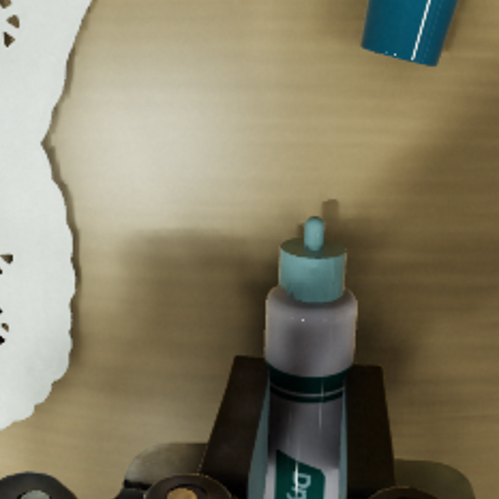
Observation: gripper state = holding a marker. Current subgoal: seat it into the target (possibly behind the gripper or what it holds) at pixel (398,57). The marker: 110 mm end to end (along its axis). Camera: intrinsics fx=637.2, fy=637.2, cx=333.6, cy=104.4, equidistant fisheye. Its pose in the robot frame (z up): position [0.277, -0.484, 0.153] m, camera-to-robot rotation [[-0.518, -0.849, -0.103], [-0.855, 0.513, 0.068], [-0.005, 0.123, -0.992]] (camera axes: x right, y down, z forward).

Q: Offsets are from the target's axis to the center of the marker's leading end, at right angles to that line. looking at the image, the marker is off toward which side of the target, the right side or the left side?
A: the left side

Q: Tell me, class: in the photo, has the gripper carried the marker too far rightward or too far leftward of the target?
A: It has carried it too far leftward.

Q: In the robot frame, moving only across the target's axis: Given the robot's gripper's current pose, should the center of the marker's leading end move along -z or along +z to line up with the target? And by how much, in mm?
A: Can't tell exactly from this view: somewhere between 7 mm -z and 7 mm +z. A closer look or another angle would help.

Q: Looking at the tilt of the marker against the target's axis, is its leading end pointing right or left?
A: left

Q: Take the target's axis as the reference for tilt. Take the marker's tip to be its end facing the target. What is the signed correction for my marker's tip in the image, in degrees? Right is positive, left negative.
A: 11°

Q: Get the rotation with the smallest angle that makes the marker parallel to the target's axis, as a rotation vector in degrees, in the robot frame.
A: [-1, -1, -11]

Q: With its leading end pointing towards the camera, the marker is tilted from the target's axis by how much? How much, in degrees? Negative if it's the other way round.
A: 0
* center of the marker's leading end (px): [315, 216]
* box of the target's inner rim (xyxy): [363, 49, 432, 66]
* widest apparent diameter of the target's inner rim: 71 px
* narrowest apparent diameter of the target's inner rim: 2 px
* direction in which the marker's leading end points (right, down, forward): [0.06, -0.99, -0.10]
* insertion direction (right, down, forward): [0.24, -0.96, -0.12]
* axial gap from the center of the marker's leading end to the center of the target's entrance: 30 mm
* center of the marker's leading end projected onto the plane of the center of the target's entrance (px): [357, 47]
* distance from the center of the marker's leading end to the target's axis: 7 mm
